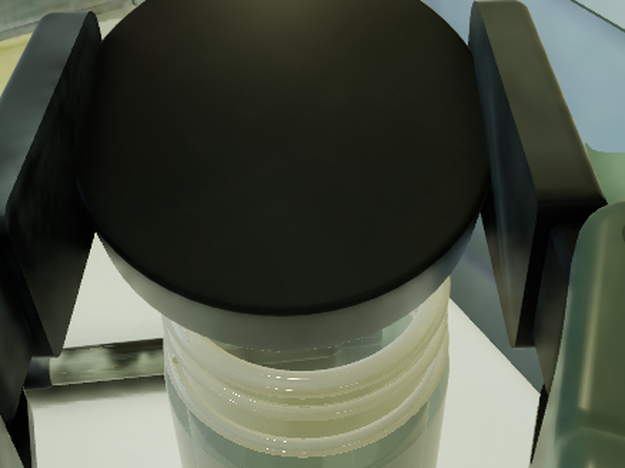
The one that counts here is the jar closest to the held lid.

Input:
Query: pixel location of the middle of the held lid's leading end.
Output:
(284, 164)
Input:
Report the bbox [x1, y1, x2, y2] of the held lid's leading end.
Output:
[90, 18, 480, 352]
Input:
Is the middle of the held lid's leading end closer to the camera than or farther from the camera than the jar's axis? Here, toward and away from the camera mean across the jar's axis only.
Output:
closer
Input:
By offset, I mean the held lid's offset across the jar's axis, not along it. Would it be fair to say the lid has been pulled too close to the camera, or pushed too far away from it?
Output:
pulled
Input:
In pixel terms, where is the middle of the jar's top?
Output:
(303, 265)
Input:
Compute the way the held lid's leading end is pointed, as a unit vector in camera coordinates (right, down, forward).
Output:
[0.01, 0.54, 0.84]
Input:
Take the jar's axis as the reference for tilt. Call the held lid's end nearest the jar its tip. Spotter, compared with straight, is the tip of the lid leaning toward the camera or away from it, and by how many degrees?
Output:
Away from the camera, 20°
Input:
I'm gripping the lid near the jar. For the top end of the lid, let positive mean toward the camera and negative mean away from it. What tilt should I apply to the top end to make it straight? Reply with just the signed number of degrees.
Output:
-20
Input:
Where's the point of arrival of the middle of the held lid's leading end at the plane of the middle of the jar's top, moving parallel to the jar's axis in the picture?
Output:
(291, 278)
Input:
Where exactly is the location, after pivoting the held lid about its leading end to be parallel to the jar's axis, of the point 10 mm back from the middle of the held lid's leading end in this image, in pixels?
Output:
(281, 103)
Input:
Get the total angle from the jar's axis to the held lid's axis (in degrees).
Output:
20°
